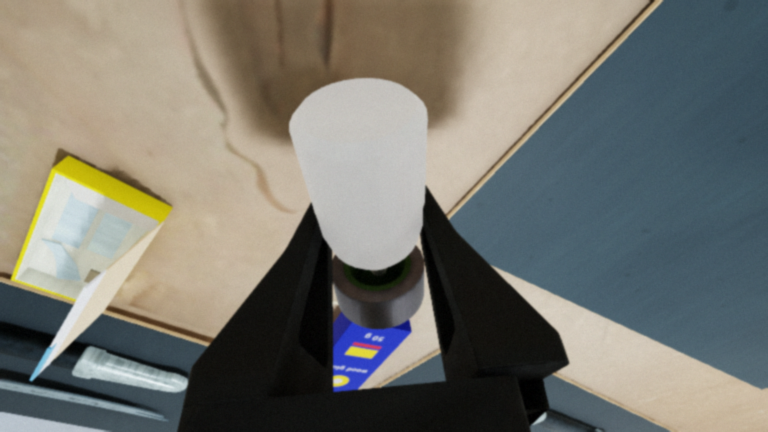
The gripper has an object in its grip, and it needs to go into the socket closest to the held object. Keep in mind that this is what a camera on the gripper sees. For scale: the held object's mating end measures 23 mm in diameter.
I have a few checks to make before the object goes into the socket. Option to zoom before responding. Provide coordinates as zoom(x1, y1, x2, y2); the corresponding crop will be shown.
zoom(210, 70, 530, 390)
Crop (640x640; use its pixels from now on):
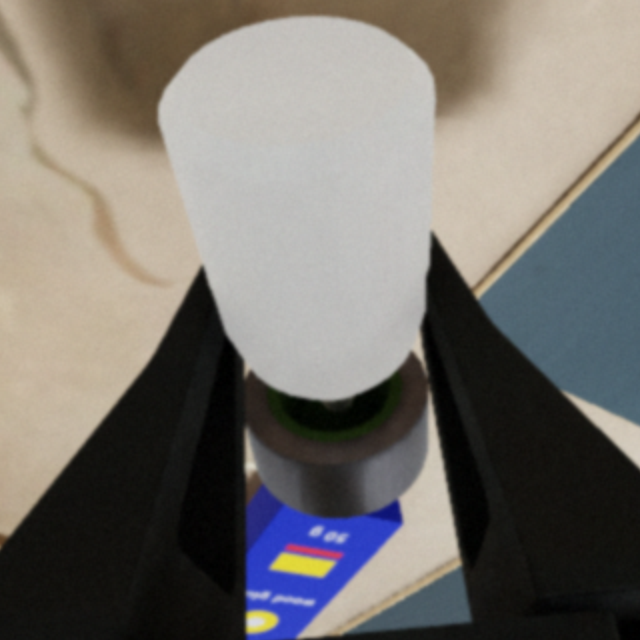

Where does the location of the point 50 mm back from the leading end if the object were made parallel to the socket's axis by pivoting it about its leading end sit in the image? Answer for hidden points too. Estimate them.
[316, 217]

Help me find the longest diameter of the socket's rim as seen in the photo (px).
113 px

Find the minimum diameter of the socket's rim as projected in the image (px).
84 px

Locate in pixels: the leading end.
[337, 398]

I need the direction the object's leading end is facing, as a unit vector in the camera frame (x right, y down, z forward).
[0.06, 0.67, 0.74]

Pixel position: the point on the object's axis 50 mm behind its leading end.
[316, 239]

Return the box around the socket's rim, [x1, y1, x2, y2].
[278, 346, 390, 431]

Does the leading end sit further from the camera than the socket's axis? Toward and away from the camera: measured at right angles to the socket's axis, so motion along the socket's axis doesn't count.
no

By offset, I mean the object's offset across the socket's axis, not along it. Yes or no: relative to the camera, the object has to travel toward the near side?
No

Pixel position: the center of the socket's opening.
[334, 386]

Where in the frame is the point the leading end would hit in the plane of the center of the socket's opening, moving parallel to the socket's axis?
[338, 399]

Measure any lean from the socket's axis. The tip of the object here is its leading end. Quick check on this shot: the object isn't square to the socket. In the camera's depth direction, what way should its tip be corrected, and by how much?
Toward the camera, 7°

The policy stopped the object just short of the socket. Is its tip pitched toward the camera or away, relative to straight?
Its tip is pitched away from the camera.

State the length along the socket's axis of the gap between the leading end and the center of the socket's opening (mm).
0.5 mm
